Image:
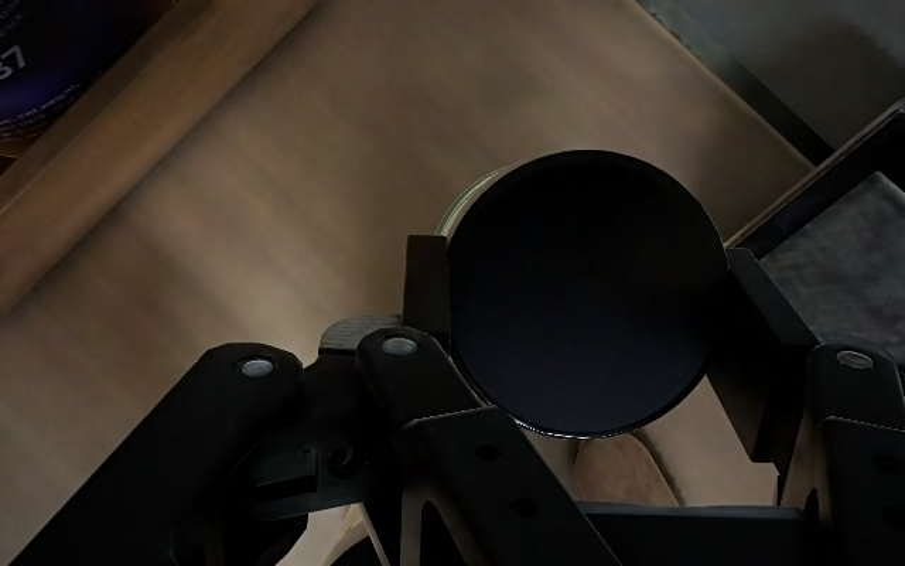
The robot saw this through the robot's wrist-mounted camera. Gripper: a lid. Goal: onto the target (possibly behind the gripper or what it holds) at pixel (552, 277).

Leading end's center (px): (574, 288)
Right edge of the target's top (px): (672, 277)
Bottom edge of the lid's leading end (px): (571, 423)
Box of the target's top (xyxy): [433, 159, 670, 396]
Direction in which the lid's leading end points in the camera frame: [-0.03, -0.14, 0.99]
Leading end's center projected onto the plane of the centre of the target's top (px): (568, 290)
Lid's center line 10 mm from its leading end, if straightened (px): (584, 284)
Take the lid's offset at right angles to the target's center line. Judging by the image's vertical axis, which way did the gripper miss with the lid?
Down
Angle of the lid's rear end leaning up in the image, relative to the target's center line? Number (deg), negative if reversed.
-12
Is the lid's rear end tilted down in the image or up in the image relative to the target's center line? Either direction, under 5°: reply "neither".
Down
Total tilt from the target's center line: 12°
